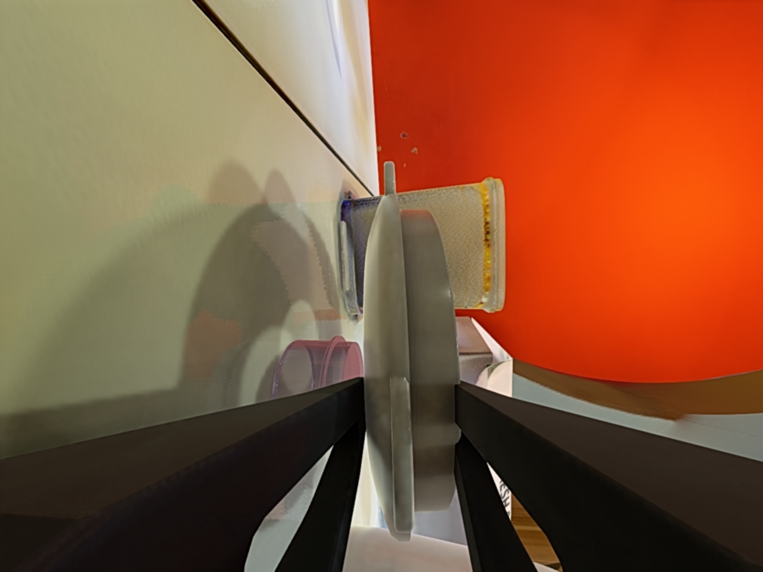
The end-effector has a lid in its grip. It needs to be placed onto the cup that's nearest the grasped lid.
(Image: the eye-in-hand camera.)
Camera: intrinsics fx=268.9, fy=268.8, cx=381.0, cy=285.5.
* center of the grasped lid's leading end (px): (372, 344)
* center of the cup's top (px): (355, 385)
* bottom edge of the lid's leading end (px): (373, 474)
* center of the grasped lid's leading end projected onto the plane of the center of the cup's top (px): (356, 344)

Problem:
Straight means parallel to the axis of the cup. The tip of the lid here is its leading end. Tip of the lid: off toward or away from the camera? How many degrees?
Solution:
Toward, 7°

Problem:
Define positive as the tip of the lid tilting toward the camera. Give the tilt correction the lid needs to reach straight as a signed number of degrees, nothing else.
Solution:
-7

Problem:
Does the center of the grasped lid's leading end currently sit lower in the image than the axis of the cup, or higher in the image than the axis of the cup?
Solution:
higher

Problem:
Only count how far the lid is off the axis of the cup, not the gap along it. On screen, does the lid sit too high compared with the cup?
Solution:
Yes

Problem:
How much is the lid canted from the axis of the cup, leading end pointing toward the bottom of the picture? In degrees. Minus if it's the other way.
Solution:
1

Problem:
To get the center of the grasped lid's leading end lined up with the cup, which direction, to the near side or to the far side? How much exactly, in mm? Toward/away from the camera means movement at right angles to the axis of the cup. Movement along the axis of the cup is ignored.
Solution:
1.3 mm to the near side
